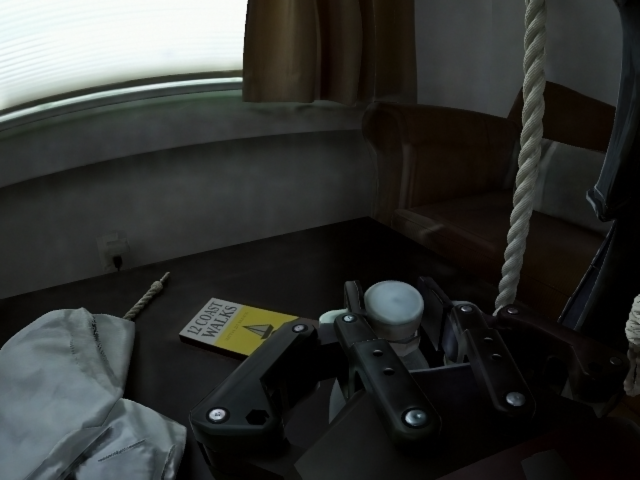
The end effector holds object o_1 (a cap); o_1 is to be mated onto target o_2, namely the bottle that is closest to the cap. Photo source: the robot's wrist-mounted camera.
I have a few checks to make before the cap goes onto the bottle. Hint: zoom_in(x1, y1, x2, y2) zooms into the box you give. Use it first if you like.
zoom_in(330, 260, 450, 380)
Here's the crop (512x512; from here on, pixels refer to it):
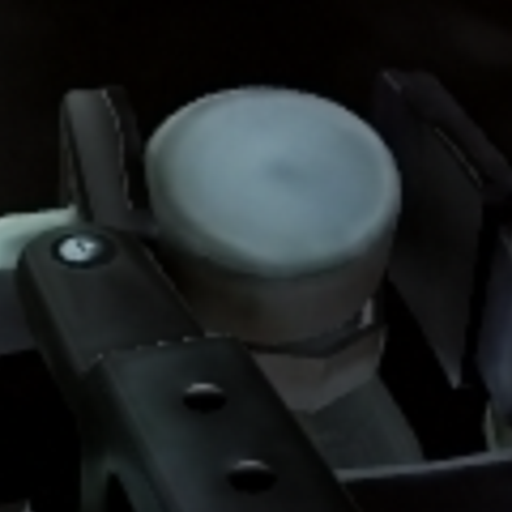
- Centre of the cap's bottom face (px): (261, 242)
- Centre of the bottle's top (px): (287, 288)
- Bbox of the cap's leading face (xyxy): [134, 151, 386, 344]
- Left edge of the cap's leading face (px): (136, 222)
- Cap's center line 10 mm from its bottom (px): (269, 184)
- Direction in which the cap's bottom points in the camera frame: [0.05, 0.80, 0.60]
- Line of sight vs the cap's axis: 41°
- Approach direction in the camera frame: [-0.01, 0.90, 0.43]
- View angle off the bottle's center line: 51°
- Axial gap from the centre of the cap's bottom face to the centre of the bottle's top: 4 mm
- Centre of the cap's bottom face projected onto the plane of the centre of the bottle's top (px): (257, 265)

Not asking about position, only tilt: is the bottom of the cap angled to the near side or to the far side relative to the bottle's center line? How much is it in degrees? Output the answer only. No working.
12° to the far side

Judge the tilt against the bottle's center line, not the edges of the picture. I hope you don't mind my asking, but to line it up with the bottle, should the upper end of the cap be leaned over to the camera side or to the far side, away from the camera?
Far side

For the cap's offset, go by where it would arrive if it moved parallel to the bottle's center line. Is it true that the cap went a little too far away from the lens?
Yes

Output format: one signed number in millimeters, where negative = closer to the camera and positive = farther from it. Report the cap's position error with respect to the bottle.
3

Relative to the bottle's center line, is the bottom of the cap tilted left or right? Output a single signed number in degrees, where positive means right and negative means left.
0
